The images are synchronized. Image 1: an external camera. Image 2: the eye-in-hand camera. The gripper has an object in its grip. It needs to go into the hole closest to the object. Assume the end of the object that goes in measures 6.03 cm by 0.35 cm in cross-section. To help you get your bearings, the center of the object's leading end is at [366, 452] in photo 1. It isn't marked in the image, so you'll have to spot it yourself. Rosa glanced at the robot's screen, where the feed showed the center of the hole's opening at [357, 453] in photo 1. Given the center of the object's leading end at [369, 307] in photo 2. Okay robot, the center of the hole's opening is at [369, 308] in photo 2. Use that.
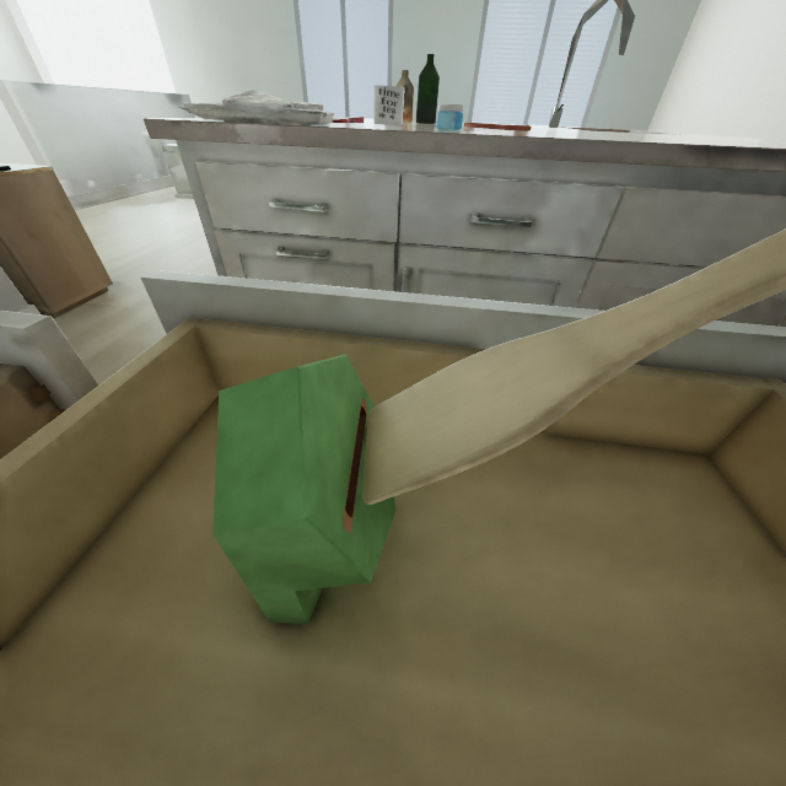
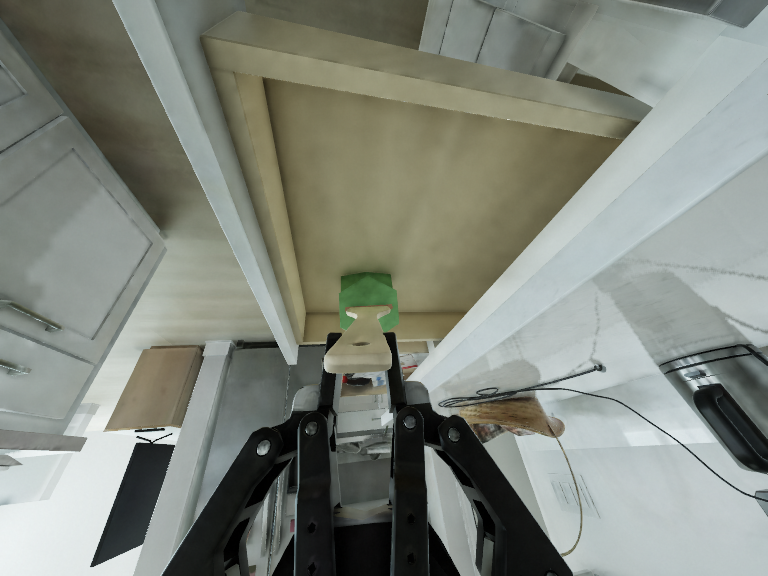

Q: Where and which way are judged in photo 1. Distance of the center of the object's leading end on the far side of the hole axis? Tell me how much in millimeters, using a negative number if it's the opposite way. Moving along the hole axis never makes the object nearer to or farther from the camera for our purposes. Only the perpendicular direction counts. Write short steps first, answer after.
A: Leading end at [366, 452], hole at [357, 453]
Gap along the axis ≈ 4.3 mm
Pushed straight in, it lands at [357, 454]
Its miss has a component of 0.3 px further from the camera
Scale that way ≈ 0.81 px/mm
Offset = 0.3 / 0.81 = 0.4 mm
So: 0.4
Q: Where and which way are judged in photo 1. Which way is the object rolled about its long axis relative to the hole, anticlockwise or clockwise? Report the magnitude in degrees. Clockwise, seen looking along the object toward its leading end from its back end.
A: clockwise, 1 degree
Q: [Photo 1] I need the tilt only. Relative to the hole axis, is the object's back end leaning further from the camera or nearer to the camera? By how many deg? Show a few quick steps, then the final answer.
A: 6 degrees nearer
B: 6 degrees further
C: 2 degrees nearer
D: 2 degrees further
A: If it were straight, the object would be seen about 69° from end-on
It's seen about 63° from end-on
Its back end leans 69 - 63 = 6° nearer to the camera, so its leading end points further from the camera
So: A
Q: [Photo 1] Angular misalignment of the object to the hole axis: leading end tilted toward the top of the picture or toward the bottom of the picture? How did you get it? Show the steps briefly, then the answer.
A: Leading end at [366, 452]
50 mm back along its center line: [460, 408]
If it were straight, that would be at [469, 429]
The difference has a component of 21.4 px toward the top of the picture
At about 2.31 px/mm, that's 21.4 / 2.31 = 9.3 mm
Its back end leans asin(9.3 / 50) = 11° that way, so its leading end points toward the bottom of the picture
So: down
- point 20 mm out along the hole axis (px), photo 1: [396, 445]
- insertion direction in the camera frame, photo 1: [-0.94, 0.25, 0.25]
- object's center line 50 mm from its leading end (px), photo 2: [368, 310]
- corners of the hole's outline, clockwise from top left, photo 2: [349, 307], [388, 304], [388, 309], [349, 311]
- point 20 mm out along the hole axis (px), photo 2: [369, 306]
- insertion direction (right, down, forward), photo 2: [-0.09, 0.22, 0.97]
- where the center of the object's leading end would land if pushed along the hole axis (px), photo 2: [368, 307]
